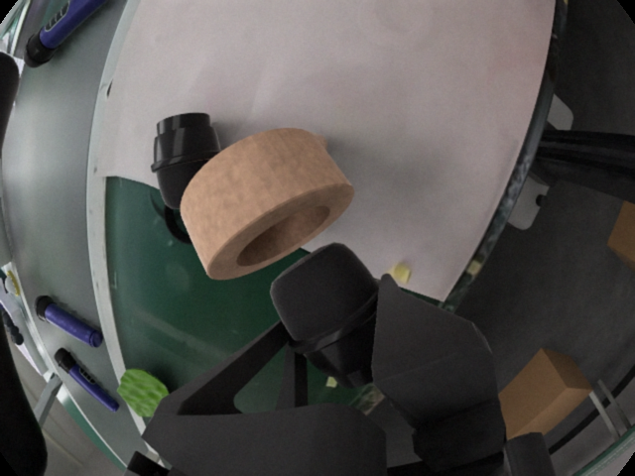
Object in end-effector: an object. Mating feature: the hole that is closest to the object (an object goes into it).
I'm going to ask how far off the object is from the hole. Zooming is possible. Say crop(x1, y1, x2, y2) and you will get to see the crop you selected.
crop(110, 100, 430, 420)
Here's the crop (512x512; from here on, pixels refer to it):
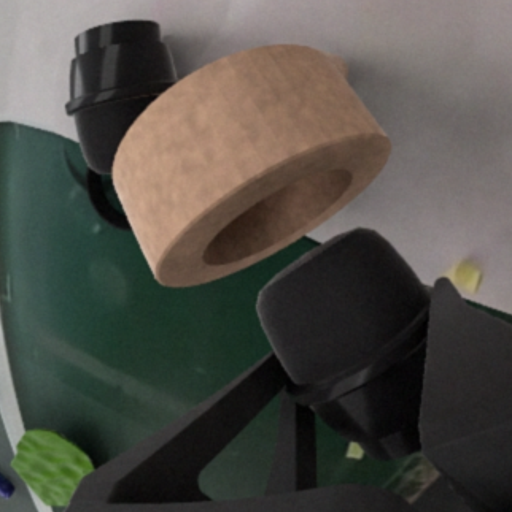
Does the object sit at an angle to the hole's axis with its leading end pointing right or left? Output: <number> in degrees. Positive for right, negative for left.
-2
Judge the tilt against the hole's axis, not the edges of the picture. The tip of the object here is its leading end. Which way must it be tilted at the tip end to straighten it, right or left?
right
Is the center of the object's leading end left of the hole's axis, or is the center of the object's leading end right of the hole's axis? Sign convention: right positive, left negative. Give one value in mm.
1.4
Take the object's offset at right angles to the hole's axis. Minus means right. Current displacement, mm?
-1.4 mm
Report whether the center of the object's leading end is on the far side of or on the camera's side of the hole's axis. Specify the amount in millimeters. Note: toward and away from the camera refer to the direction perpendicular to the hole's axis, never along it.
Camera's side, 4.9 mm
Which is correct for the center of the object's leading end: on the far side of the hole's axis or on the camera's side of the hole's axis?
Camera's side
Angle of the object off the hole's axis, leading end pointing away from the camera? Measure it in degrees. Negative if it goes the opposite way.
-9
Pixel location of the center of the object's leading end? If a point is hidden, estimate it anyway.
(305, 253)
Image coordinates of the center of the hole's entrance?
(279, 220)
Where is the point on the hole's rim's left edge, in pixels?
(206, 264)
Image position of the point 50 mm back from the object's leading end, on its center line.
(400, 395)
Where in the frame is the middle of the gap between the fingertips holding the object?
(368, 328)
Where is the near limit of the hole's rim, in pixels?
(265, 197)
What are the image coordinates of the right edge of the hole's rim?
(352, 177)
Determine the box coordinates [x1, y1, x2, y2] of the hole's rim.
[202, 169, 352, 265]
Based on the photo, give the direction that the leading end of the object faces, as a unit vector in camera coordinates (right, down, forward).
[-0.55, -0.83, 0.04]
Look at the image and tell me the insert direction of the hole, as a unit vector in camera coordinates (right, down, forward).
[-0.52, -0.83, 0.19]
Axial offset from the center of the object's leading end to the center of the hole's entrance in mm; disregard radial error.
13.2 mm
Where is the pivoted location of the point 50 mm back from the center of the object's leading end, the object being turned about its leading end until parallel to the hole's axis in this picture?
(400, 405)
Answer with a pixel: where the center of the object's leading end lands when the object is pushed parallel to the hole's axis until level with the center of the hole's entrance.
(281, 214)
